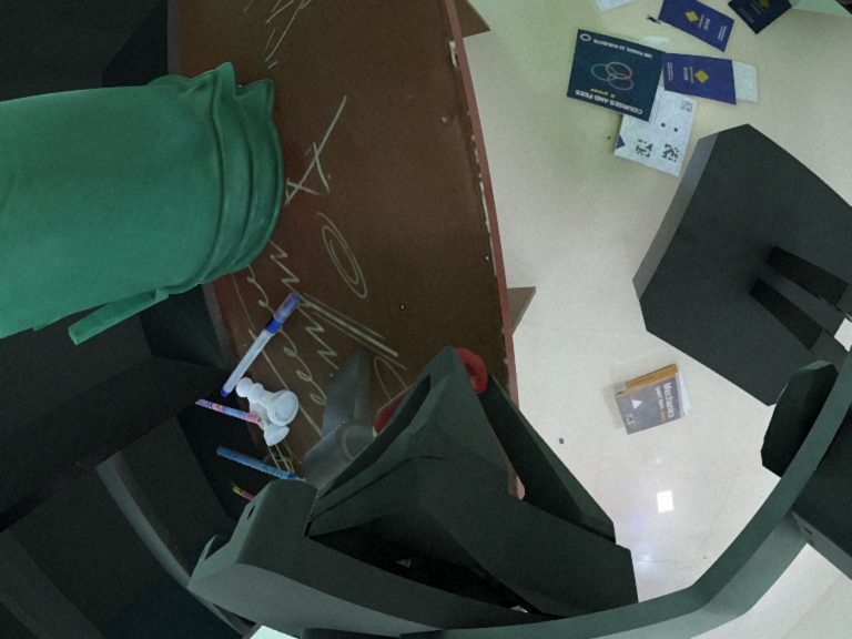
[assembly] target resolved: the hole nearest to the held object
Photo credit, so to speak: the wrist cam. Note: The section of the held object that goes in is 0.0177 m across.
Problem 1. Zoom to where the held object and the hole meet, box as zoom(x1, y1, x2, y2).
zoom(300, 390, 420, 510)
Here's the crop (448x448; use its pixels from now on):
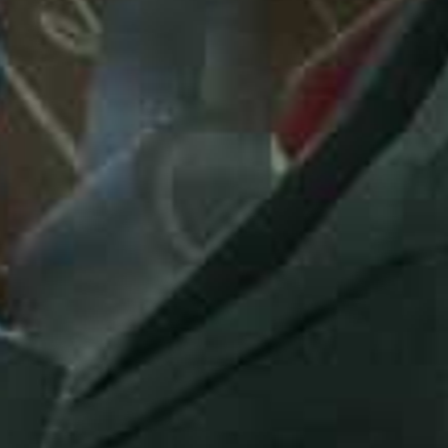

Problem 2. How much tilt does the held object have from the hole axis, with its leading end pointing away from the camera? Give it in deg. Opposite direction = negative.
3

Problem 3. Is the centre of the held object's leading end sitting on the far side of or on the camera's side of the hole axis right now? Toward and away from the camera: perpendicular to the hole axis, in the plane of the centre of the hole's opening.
camera's side

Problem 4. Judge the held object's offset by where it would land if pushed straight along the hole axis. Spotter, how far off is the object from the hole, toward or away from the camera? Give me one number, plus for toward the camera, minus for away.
+3.7 mm

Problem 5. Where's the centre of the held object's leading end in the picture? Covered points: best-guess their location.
(297, 155)

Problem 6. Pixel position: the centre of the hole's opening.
(230, 204)

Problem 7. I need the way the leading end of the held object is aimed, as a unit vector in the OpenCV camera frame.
[-0.60, 0.55, 0.58]

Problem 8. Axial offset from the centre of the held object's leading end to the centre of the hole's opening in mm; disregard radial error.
22.1 mm

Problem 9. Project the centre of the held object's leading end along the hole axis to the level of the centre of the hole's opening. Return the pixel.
(212, 215)
